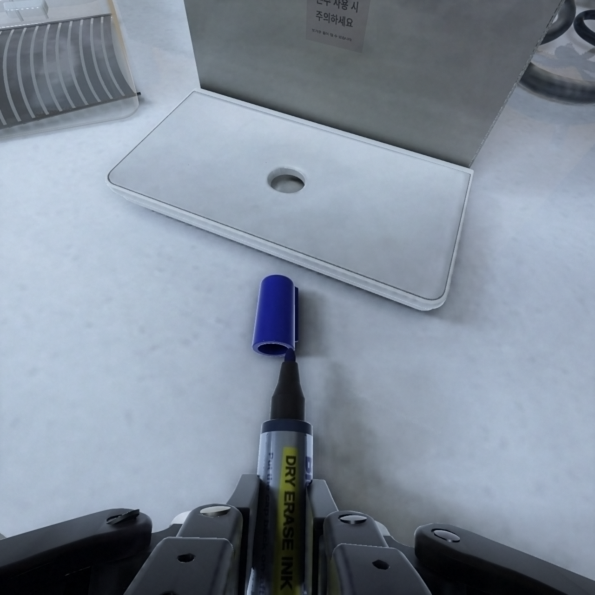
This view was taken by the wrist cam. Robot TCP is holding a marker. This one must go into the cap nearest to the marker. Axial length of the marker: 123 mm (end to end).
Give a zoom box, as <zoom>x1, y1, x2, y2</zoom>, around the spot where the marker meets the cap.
<zoom>260, 310, 370, 420</zoom>
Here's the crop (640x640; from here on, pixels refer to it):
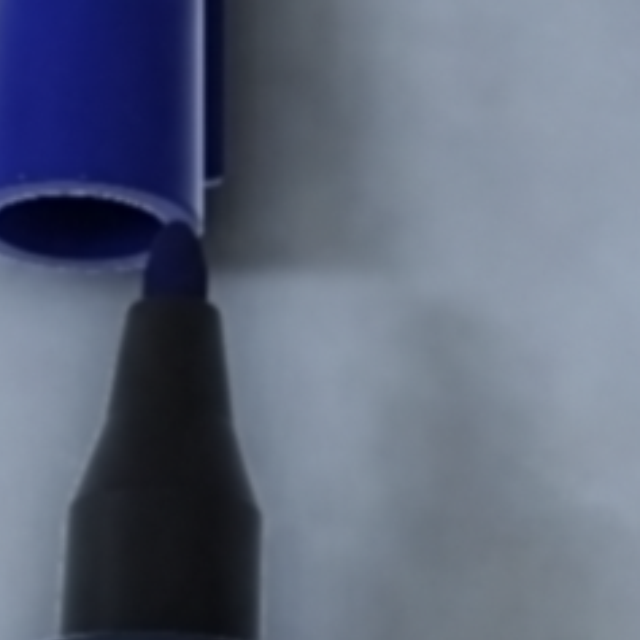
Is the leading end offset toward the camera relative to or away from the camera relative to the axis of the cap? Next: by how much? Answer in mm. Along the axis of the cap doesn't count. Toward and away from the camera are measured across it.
Toward, 9 mm
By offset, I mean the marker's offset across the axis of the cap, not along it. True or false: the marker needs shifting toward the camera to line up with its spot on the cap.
False
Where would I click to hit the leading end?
(178, 220)
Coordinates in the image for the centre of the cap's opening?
(77, 227)
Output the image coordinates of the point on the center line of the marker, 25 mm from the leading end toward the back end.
(162, 580)
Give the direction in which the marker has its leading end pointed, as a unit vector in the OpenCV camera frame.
[0.03, -0.84, 0.54]
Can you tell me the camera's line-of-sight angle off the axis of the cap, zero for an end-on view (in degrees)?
69°
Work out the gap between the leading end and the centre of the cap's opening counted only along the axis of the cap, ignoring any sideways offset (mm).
3 mm
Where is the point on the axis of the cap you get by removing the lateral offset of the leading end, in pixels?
(75, 262)
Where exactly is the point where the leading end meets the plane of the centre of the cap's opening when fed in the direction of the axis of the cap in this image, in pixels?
(179, 184)
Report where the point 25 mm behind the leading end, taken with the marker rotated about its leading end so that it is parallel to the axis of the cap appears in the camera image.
(164, 585)
